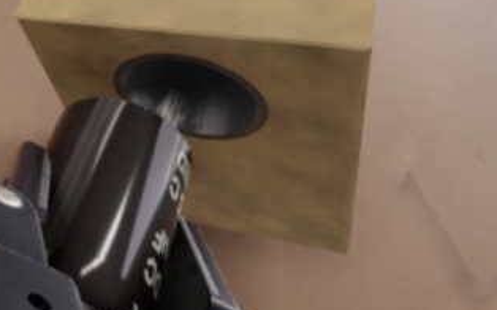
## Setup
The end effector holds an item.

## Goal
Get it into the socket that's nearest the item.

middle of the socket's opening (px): (188, 99)
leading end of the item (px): (124, 143)
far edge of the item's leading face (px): (115, 180)
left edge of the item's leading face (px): (59, 120)
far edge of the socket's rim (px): (177, 129)
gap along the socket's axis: 15.0 mm
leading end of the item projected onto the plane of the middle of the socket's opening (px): (142, 85)
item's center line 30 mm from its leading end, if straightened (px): (81, 282)
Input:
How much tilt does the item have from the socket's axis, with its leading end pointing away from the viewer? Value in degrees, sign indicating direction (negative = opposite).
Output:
11
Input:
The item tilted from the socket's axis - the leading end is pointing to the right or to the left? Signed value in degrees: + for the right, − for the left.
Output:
2
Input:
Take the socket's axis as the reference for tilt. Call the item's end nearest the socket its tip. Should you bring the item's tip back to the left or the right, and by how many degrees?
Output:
The left, 2°
